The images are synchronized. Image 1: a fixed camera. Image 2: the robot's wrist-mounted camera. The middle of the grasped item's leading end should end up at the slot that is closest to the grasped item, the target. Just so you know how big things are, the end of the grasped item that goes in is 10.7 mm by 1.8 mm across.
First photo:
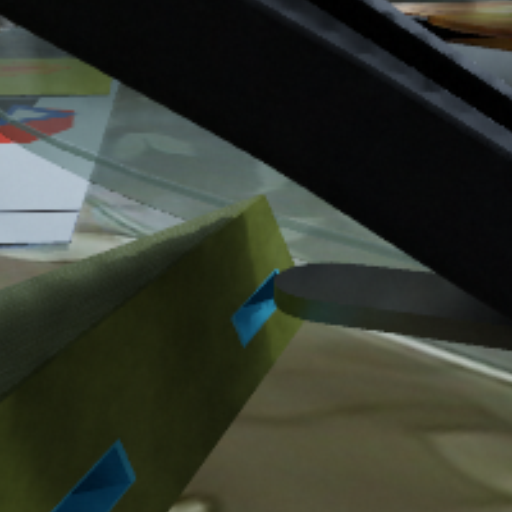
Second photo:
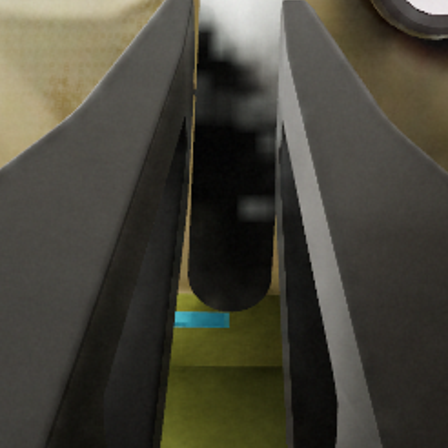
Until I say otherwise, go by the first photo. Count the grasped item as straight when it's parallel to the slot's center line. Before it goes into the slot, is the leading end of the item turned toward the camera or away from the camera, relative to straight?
toward
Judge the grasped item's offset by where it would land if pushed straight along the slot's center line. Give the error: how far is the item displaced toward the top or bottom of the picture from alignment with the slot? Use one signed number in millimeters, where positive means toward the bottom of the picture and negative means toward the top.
-1.4 mm
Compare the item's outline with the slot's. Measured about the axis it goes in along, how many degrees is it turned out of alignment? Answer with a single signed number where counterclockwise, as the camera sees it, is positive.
-4 degrees
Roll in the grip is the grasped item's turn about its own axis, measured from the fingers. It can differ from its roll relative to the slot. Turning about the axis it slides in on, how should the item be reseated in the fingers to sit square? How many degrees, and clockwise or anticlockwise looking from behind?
3 degrees anticlockwise
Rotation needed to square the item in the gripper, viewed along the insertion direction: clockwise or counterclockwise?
Counterclockwise
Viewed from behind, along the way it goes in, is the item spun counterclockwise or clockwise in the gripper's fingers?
clockwise
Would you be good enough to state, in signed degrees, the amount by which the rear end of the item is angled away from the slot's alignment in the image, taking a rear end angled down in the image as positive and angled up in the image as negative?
+22°
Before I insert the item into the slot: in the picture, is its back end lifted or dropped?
Dropped
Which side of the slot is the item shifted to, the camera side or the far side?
The camera side, 6.8 mm.
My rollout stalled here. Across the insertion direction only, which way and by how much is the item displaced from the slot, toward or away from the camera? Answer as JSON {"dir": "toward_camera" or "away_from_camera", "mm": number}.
{"dir": "toward_camera", "mm": 6.8}
